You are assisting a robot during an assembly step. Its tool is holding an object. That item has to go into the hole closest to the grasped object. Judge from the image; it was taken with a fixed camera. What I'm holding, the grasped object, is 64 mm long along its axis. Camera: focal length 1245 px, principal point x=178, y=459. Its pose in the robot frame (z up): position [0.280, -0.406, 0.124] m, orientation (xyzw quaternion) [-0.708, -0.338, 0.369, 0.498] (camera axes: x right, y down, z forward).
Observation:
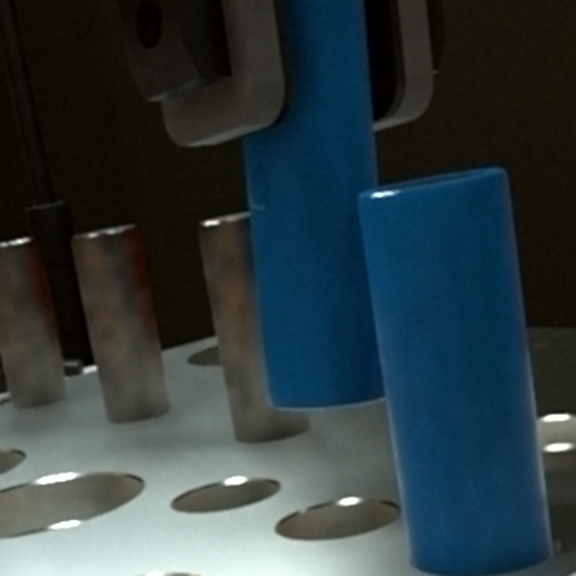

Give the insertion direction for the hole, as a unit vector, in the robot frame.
[0.00, 0.00, -1.00]
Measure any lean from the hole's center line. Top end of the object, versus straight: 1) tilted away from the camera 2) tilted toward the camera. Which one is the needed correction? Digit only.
2
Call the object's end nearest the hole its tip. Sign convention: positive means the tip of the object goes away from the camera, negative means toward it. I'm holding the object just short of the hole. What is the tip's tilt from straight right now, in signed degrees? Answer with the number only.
-5
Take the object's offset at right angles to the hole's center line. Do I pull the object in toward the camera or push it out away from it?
Push it out away from the camera, 3.4 mm.
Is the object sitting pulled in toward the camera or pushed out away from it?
Pulled in toward the camera, 3.4 mm.
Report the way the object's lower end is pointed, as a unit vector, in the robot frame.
[0.03, -0.11, -0.99]
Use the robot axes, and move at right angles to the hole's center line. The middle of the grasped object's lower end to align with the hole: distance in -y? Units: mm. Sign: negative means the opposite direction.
-0.4
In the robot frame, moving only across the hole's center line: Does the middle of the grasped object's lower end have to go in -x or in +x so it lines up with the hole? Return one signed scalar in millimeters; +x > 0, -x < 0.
-3.9
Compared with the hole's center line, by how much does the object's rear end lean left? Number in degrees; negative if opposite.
-4
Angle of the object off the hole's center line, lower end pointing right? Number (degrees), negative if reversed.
-4
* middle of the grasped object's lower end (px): x=331, y=401
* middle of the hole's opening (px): x=337, y=519
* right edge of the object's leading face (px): x=394, y=395
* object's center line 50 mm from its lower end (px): x=299, y=42
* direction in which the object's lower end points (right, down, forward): [0.11, 0.98, 0.16]
